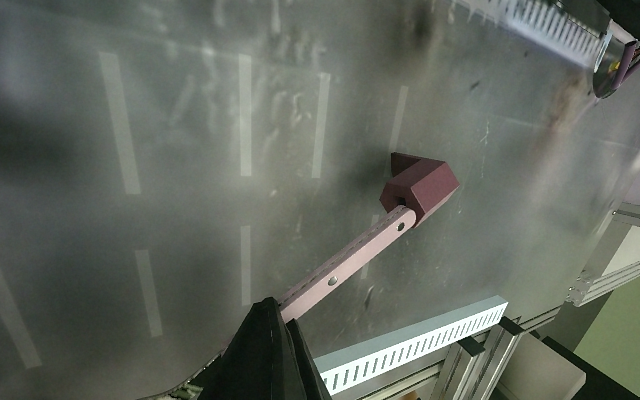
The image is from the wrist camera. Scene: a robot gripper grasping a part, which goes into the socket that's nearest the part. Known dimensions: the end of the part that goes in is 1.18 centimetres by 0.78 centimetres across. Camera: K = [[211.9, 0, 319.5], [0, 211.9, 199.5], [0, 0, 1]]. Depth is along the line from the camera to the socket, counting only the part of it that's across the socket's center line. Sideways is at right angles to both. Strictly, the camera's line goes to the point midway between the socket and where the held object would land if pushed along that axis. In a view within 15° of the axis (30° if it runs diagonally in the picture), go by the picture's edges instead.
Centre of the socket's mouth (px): (399, 205)
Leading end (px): (410, 211)
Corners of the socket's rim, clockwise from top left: (392, 195), (405, 198), (407, 216), (394, 212)
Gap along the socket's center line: 0.003 m
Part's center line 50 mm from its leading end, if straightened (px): (344, 264)
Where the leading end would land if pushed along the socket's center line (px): (414, 208)

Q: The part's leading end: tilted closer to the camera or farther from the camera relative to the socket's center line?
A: Closer

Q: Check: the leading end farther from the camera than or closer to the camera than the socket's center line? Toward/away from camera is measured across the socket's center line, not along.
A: Closer

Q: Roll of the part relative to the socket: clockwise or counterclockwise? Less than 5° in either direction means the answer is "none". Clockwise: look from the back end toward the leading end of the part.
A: none
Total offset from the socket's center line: 0.010 m
